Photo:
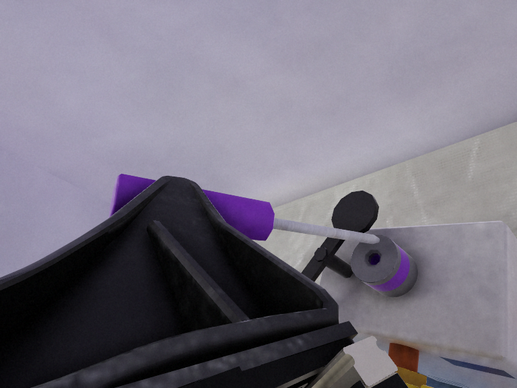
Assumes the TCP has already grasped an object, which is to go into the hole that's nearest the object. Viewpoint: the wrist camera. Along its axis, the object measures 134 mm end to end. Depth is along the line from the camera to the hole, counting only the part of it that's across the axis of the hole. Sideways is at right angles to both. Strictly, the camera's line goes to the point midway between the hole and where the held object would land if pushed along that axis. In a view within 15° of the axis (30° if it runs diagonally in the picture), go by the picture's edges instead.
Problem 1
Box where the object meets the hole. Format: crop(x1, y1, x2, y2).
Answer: crop(320, 190, 420, 290)
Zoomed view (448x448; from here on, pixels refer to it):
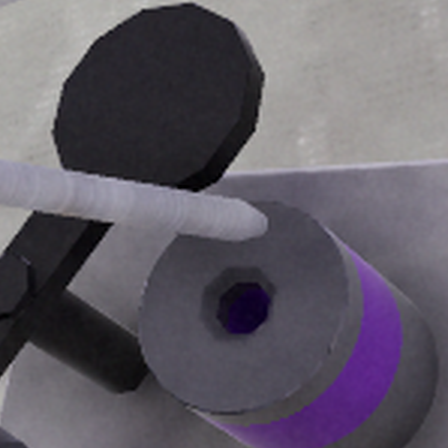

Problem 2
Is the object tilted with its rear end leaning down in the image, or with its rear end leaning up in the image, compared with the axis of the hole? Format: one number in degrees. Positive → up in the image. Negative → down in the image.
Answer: -21

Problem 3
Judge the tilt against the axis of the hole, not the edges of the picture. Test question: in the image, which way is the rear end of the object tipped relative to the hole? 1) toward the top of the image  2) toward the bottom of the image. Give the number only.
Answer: 2

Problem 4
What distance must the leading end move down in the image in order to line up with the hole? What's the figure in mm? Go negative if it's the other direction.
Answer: 9

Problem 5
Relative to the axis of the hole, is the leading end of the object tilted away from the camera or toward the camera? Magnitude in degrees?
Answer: toward, 1°
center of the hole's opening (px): (237, 303)
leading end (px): (260, 224)
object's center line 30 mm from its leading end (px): (67, 193)
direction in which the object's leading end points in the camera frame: [0.88, 0.18, 0.45]
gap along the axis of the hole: 5 mm
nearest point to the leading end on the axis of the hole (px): (214, 286)
